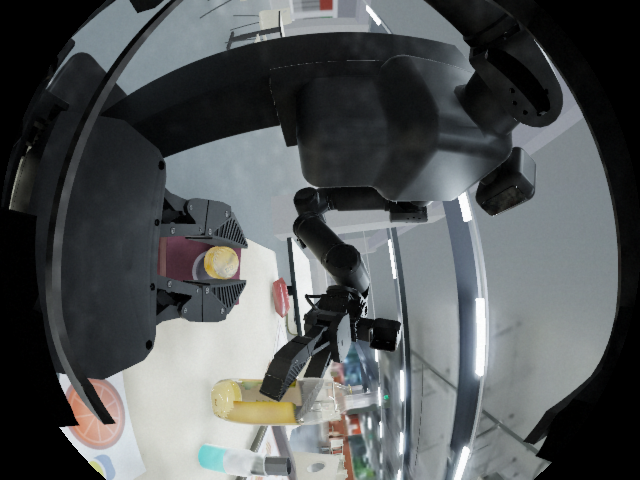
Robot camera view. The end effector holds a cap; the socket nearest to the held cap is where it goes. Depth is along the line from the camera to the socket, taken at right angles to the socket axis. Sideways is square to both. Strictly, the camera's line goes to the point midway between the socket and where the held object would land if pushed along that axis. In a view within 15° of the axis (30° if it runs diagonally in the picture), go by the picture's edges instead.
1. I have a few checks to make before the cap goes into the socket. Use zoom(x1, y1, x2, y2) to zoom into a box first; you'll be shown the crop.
zoom(180, 200, 280, 300)
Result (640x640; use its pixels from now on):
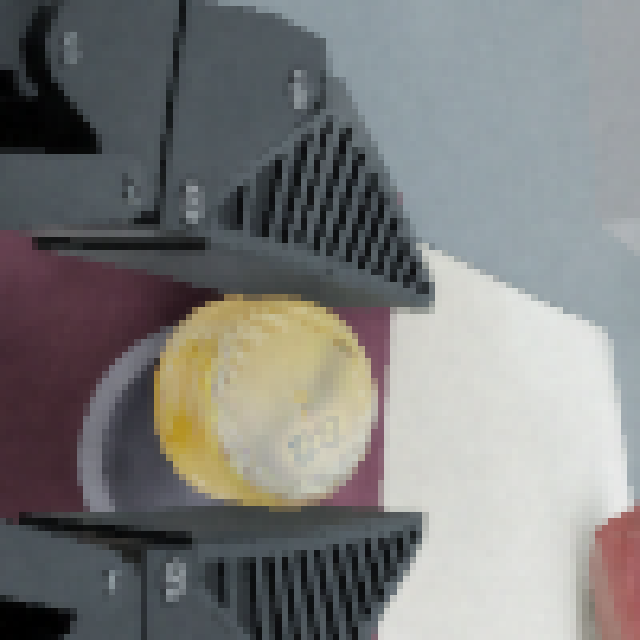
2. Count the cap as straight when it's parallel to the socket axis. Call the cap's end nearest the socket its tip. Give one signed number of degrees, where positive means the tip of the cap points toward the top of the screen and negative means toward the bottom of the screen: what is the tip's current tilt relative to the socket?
-10
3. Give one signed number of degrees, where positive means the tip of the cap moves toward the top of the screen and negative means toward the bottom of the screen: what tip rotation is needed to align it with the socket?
10
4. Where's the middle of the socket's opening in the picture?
(197, 451)
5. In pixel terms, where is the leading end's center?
(238, 399)
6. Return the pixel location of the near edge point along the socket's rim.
(111, 411)
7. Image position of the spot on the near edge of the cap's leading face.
(158, 359)
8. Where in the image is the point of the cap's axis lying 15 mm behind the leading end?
(291, 403)
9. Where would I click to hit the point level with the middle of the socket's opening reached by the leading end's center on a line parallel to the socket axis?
(218, 391)
